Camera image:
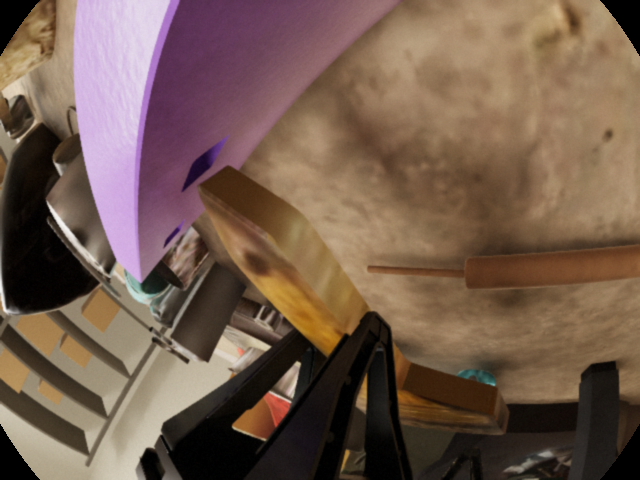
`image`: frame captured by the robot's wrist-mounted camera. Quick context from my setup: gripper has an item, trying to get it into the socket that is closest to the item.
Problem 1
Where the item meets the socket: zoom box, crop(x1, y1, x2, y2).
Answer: crop(130, 110, 350, 330)
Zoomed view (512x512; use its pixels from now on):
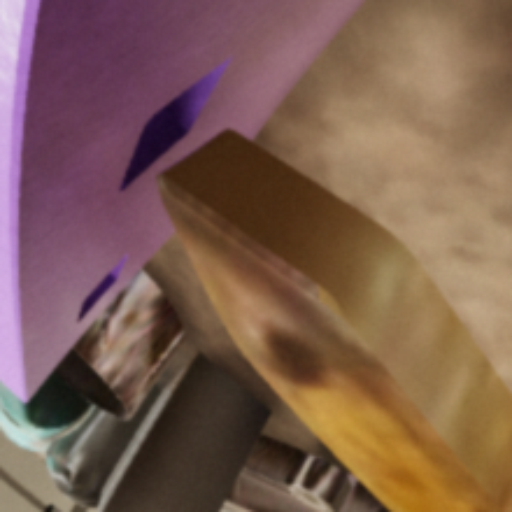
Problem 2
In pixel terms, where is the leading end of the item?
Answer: [190, 152]
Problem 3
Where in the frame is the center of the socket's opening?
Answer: [171, 127]
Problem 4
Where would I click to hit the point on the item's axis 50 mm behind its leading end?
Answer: [410, 420]
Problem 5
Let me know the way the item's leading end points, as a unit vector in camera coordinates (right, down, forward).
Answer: [-0.58, -0.76, -0.31]
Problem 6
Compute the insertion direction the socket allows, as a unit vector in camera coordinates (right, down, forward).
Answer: [-0.69, -0.65, -0.32]
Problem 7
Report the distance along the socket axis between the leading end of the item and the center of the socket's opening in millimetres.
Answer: 3.5 mm
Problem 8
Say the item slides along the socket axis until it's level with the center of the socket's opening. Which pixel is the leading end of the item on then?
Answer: [172, 134]
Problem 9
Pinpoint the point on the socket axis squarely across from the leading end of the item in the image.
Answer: [189, 145]
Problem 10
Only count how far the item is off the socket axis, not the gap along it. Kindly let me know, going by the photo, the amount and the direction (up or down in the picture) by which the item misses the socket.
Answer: Down, 0.6 mm
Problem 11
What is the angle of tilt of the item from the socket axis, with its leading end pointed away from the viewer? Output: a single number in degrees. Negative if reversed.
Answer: 0
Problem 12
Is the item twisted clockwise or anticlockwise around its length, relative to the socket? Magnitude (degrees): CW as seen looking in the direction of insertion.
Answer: 0°
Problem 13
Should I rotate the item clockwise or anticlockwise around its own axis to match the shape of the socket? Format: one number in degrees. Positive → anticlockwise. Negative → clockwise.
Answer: 0
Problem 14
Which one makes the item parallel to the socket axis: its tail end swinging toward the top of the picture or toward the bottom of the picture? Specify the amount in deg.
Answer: up, 9°
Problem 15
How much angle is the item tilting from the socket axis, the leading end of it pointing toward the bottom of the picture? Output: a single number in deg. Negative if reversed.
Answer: -9
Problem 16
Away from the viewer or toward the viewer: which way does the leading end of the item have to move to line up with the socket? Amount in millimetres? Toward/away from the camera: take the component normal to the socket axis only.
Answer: toward, 3.9 mm
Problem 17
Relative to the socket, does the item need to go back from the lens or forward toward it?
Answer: Forward toward the lens, 3.9 mm.
